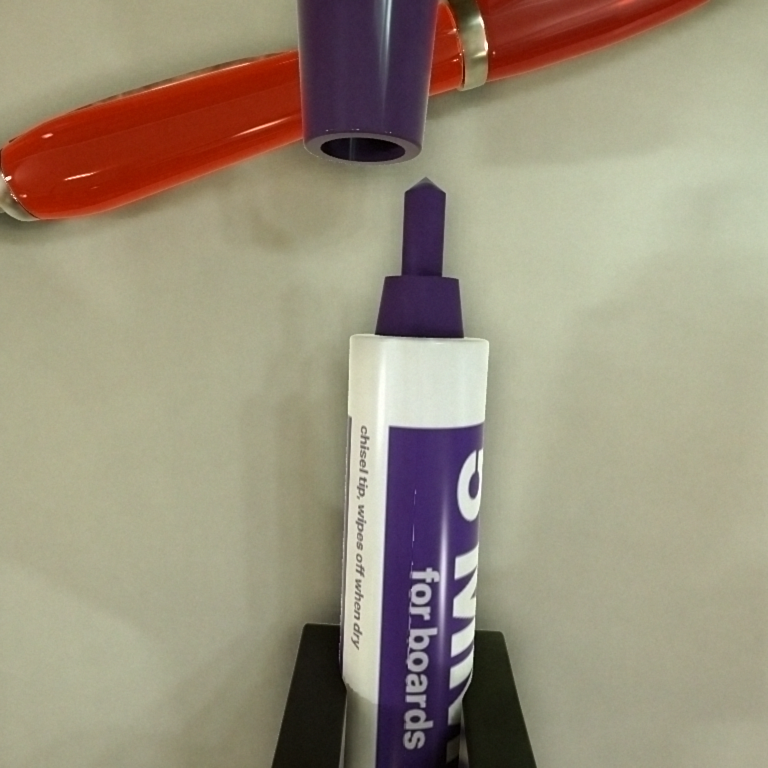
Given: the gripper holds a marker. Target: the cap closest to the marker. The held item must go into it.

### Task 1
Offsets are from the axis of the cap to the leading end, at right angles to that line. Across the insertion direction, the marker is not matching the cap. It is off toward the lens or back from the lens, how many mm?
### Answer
Toward the lens, 8 mm.
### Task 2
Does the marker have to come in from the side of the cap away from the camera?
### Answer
No
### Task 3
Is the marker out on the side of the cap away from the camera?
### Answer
No
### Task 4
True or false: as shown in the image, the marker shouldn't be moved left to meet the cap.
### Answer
False
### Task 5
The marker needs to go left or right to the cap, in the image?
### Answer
Left
